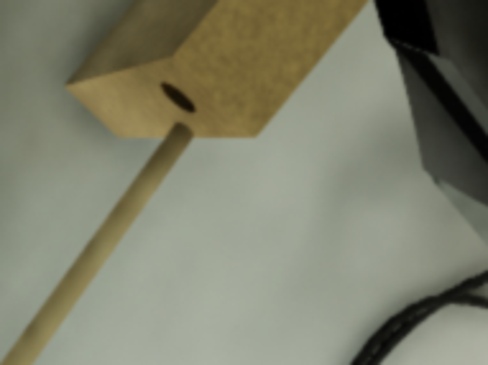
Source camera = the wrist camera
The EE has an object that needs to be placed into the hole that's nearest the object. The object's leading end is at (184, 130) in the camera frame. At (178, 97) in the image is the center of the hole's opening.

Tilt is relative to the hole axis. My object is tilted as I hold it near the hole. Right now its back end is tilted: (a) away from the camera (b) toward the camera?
b

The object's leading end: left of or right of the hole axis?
right

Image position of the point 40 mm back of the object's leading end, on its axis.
(58, 305)

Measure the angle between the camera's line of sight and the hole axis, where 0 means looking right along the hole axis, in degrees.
74°

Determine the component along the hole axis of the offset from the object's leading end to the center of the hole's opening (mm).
3 mm

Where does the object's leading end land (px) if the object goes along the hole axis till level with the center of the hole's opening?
(195, 117)

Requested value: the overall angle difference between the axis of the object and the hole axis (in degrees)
11°
